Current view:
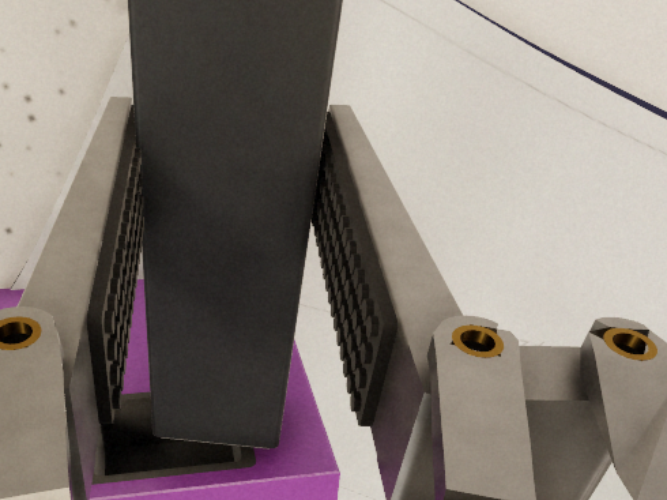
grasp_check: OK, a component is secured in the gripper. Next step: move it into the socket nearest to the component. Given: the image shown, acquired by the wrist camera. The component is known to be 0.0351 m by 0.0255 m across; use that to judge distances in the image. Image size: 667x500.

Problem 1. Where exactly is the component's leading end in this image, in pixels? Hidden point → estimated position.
(219,411)
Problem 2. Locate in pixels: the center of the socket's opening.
(165,430)
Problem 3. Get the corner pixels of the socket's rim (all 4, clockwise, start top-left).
(96,402), (228,389), (242,460), (94,476)
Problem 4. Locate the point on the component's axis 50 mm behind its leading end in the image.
(226,269)
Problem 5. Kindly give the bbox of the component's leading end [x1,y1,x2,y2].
[151, 374, 282, 451]
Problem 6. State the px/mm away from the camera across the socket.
2.4
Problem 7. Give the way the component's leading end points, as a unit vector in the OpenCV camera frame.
[-0.05, 0.70, 0.71]
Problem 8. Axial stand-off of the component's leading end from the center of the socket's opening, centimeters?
0.35 cm
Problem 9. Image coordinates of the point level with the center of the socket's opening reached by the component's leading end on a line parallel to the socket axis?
(220,419)
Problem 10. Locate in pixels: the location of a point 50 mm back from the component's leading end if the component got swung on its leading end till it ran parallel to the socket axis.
(213,256)
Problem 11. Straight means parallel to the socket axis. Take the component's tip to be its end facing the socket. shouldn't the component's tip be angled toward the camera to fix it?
yes
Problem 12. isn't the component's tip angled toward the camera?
no
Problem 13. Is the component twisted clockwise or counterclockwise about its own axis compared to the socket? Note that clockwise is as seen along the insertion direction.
Clockwise
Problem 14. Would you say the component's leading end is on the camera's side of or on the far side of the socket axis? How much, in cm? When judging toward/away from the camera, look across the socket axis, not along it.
Far side, 0.26 cm
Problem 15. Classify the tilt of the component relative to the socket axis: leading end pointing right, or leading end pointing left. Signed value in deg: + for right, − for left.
-3.0
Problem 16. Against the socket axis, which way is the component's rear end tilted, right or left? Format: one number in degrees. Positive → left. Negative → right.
-3.0
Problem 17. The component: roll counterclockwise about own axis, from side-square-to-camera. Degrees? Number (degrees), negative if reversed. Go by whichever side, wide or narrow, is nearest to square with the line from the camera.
-4.2
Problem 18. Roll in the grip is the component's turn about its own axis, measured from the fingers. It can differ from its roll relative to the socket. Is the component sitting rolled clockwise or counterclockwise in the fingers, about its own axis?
Clockwise
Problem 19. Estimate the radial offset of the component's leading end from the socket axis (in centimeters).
1.60 cm
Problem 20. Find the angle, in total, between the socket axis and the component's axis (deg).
7.3°
